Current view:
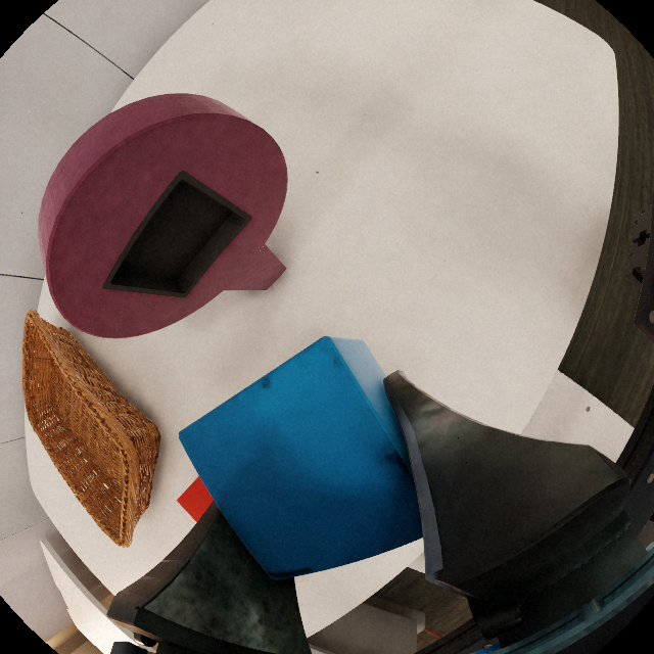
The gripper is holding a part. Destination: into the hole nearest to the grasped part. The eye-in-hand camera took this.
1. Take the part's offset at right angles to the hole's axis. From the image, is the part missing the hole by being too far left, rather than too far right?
Yes
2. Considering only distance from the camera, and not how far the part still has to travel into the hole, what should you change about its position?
Move it farther from the camera
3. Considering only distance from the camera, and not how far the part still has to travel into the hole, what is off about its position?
It is too close to the camera
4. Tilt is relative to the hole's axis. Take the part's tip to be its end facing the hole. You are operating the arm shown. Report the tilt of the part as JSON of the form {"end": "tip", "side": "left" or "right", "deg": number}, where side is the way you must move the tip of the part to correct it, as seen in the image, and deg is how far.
{"end": "tip", "side": "left", "deg": 10.8}
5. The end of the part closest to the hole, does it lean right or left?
It leans right.
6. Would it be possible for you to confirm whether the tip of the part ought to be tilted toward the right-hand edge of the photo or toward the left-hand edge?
It ought to be tilted toward the left-hand edge.
